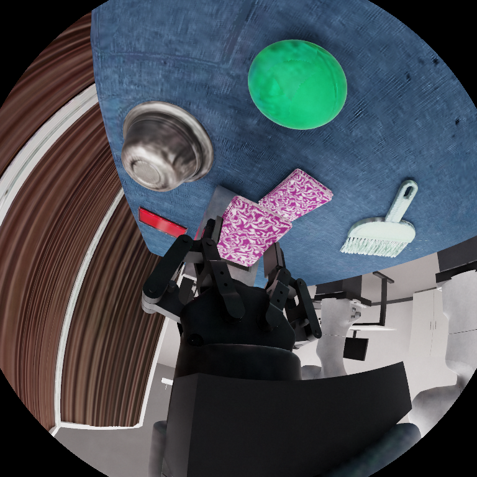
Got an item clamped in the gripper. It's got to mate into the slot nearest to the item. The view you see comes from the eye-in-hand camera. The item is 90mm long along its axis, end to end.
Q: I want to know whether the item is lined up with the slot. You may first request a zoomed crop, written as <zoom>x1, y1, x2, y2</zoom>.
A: <zoom>160, 190, 290, 320</zoom>
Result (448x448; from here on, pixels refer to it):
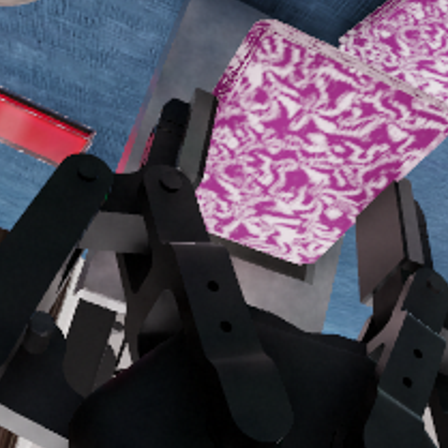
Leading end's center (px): [228, 234]
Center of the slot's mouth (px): [230, 242]
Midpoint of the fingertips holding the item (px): [292, 161]
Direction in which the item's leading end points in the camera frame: [-0.44, 0.55, 0.71]
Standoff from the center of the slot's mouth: 4.2 mm
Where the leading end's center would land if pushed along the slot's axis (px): [224, 236]

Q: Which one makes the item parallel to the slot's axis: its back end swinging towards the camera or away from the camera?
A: Towards

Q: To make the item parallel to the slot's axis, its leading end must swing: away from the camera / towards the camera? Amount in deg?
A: 10° away

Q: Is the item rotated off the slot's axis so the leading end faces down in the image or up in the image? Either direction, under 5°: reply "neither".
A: Down

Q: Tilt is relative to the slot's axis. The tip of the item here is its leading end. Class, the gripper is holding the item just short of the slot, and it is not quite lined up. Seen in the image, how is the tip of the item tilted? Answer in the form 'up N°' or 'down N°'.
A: down 15°

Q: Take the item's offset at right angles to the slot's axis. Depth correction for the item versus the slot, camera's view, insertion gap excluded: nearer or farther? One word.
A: farther

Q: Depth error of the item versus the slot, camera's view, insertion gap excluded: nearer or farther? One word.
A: nearer
